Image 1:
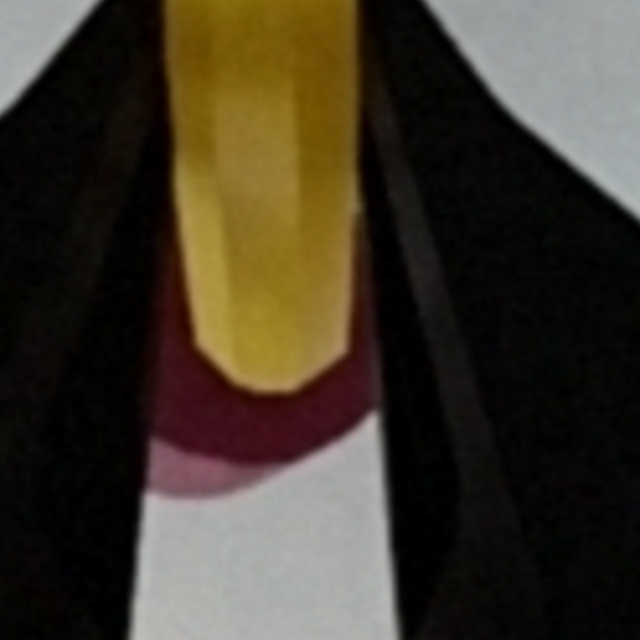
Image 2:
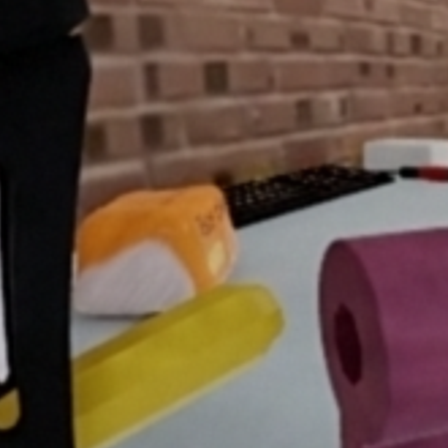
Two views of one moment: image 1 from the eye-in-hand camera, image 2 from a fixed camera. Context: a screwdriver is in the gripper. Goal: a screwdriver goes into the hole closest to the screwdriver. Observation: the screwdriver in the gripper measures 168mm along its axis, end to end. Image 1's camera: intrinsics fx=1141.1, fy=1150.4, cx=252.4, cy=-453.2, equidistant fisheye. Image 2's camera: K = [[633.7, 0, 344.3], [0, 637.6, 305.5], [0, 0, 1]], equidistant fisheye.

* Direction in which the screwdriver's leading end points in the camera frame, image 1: [0.03, 0.93, 0.37]
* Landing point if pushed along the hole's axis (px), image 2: x=345, y=296
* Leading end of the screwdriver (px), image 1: x=275, y=353
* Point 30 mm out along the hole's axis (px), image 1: x=302, y=242
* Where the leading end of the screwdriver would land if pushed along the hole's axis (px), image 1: x=243, y=381
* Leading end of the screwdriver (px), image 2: x=270, y=307
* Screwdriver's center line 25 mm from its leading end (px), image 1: x=271, y=254
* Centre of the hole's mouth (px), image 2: x=347, y=344
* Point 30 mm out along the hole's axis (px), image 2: x=222, y=365
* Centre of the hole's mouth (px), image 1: x=246, y=306

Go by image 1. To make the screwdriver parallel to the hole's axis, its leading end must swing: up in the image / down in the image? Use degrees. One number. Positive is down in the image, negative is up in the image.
-13.8

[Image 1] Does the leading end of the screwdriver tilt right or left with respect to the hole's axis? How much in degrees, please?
15.1 degrees right

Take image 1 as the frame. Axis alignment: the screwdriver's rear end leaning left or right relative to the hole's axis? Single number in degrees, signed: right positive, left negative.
-15.1
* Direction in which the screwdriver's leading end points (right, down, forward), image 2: [0.79, -0.43, 0.44]

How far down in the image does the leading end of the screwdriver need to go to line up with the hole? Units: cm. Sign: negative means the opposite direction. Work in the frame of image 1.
-1.20

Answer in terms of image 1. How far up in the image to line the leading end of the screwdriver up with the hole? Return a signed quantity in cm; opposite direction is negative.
1.20
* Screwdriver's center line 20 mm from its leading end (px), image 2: x=193, y=348

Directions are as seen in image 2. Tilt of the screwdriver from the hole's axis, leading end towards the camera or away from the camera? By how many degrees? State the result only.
9.9 degrees away

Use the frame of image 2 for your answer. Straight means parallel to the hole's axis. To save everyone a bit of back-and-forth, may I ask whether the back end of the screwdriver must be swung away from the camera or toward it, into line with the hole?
Away
